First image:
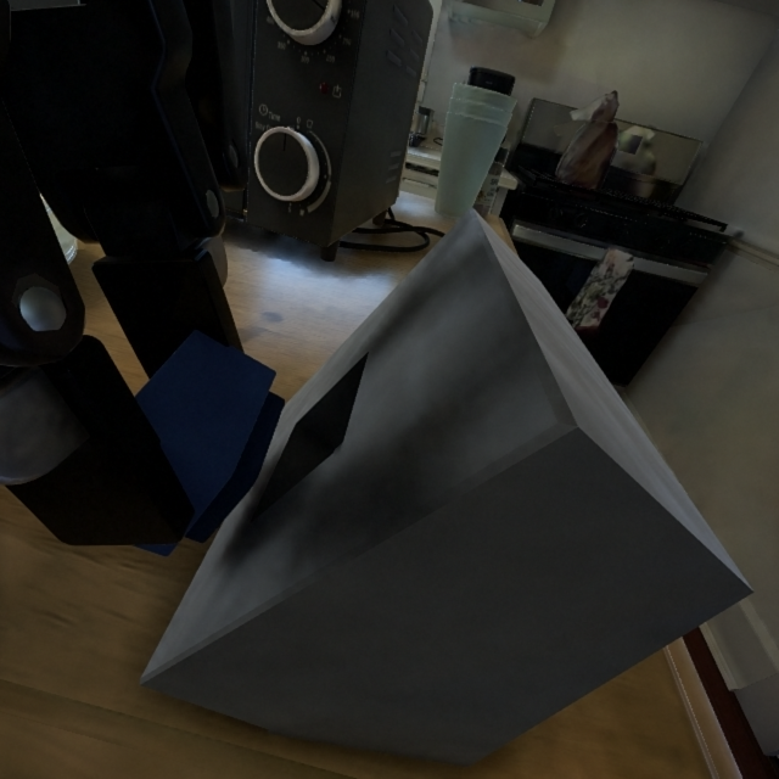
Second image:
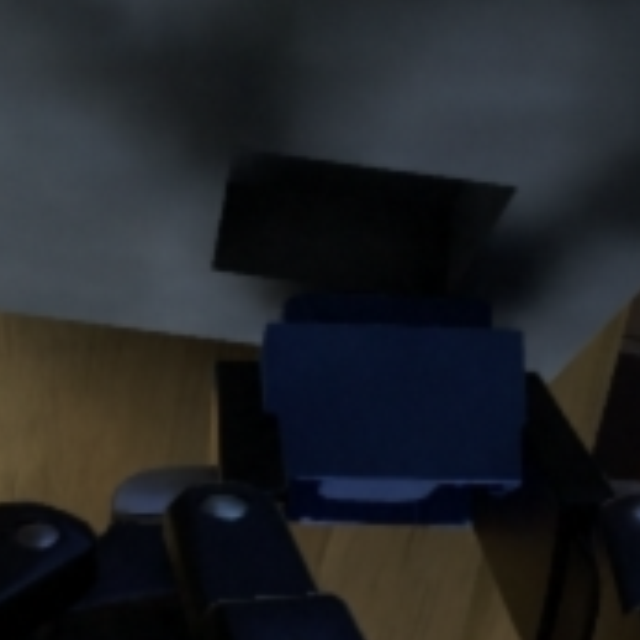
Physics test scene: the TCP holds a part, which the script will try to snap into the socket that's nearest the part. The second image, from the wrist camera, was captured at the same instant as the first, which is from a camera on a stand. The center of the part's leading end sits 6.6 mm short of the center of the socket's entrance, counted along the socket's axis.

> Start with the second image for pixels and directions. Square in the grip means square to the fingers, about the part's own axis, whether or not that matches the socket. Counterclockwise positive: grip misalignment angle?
+2°
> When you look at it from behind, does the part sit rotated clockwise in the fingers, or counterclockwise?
counterclockwise
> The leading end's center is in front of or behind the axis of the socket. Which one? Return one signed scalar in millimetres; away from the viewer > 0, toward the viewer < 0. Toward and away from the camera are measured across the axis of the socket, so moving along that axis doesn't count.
14.7
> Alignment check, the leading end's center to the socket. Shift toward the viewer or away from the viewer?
toward
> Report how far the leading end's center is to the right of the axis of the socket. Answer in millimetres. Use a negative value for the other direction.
4.2
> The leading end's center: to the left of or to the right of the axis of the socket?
right
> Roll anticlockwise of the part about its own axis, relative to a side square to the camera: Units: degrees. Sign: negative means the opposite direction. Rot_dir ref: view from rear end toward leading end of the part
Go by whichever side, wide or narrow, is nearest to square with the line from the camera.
-9
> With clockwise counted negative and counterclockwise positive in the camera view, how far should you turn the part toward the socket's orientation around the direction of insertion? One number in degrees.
-3°
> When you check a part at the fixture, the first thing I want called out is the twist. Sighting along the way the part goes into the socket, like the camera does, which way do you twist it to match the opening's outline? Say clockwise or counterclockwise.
clockwise
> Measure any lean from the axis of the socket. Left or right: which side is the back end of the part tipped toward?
Right
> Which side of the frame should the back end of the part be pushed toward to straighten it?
Left
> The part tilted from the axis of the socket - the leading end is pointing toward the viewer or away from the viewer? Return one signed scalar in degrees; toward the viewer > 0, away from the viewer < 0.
4
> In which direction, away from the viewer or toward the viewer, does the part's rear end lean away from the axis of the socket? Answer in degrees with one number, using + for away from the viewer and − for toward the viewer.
4
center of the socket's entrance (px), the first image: (312, 431)
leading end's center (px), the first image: (246, 467)
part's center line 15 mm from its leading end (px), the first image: (179, 437)
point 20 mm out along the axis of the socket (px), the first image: (234, 379)
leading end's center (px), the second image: (375, 329)
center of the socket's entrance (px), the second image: (350, 232)
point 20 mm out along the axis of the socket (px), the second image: (338, 382)
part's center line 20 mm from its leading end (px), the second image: (376, 475)
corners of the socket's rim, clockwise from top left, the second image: (233, 148), (519, 186), (445, 301), (210, 270)
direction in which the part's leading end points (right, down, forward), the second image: [0.03, -0.97, 0.25]
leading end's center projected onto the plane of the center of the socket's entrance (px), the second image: (379, 284)
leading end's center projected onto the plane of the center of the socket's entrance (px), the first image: (271, 482)
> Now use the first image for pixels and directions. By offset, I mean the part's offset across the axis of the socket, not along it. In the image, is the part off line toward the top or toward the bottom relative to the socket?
Toward the bottom
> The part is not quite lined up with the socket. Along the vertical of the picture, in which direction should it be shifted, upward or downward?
Upward
